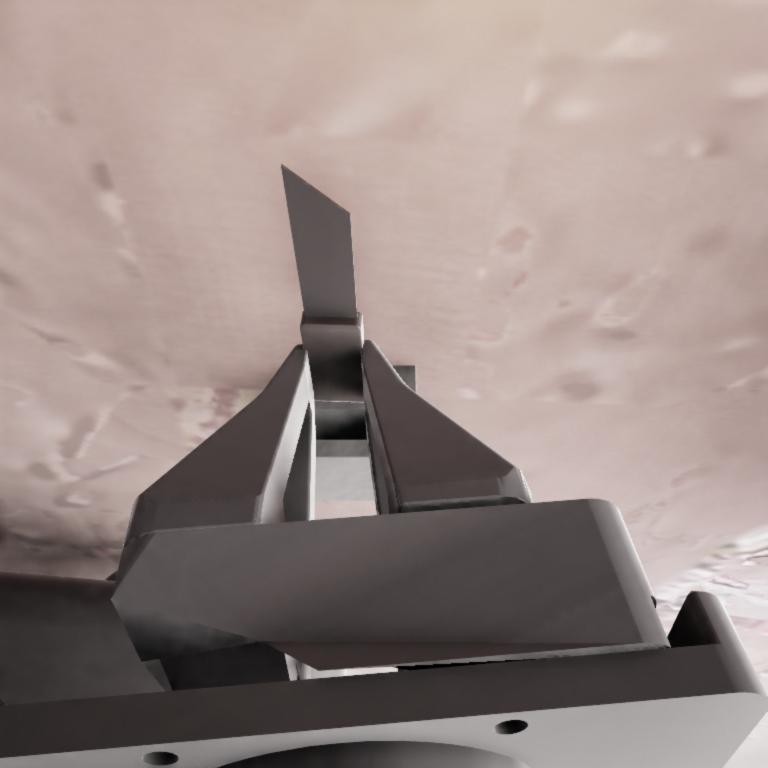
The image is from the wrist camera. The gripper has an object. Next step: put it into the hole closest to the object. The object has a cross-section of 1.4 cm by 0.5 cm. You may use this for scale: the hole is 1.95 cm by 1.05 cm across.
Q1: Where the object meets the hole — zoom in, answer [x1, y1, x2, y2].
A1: [130, 170, 440, 480]
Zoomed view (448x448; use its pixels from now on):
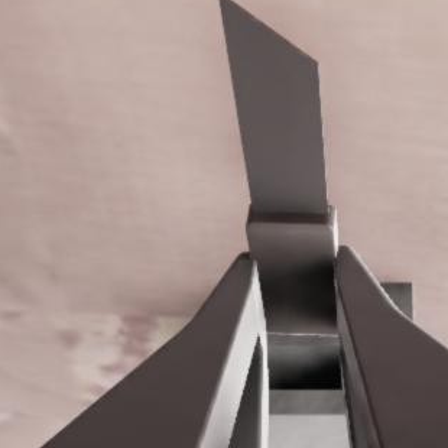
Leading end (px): (303, 325)
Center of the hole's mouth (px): (308, 367)
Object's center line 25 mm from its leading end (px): (292, 234)
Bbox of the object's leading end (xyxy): [263, 313, 342, 338]
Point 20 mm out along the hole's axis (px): (302, 306)
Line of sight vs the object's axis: 36 degrees
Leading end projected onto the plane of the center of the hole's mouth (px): (309, 380)

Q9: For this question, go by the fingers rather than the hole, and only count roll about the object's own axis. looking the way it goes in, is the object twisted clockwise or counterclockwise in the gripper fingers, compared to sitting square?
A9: clockwise

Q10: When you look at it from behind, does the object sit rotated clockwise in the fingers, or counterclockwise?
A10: clockwise

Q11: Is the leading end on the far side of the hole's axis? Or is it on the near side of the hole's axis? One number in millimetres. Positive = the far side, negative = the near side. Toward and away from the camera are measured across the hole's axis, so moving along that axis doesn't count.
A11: -3.2

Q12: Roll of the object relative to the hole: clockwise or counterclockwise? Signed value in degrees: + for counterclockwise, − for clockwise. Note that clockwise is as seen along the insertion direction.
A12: -2

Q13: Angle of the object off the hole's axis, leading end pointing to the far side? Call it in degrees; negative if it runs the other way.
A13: 0
